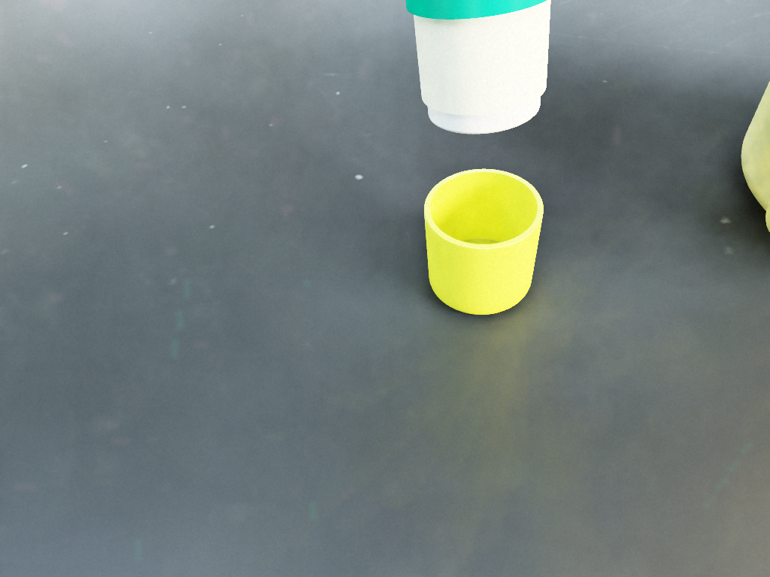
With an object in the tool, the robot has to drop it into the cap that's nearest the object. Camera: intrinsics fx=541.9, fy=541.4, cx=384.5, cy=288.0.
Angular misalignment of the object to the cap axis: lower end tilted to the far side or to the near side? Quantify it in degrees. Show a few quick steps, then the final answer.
Lower end at [483, 110]
10 mm back along its center line: [482, 66]
If it were straight, that would be at [484, 69]
The difference has a component of 4.1 px to the far side
At about 2.45 px/mm, that's 4.1 / 2.45 = 1.7 mm
Its upper end leans asin(1.7 / 10) = 10° that way, so its lower end points to the near side
Answer: near side, 10°

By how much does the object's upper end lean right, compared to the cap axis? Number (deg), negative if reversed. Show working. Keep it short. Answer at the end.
Lower end at [483, 110]
10 mm back along its center line: [482, 66]
If it were straight, that would be at [484, 69]
The difference has a component of 3.0 px left
At about 4.75 px/mm, that's 3.0 / 4.75 = 0.6 mm
Its upper end leans asin(0.6 / 10) = 3° that way, so its lower end points right
Answer: -3

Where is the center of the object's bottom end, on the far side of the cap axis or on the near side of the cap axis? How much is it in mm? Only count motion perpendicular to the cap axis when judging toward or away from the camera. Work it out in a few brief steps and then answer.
Lower end at [483, 110], cap at [482, 205]
Gap along the axis ≈ 26.3 mm
Pushed straight in, it lands at [479, 198]
Its miss has a component of 7.0 px to the far side
Scale that way ≈ 2.58 px/mm
Offset = 7.0 / 2.58 = 2.7 mm
Answer: far side, 2.7 mm
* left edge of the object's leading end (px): [428, 114]
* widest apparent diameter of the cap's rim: 108 px
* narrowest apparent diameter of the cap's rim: 72 px
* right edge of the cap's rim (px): [538, 206]
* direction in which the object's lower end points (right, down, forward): [0.14, 0.75, 0.64]
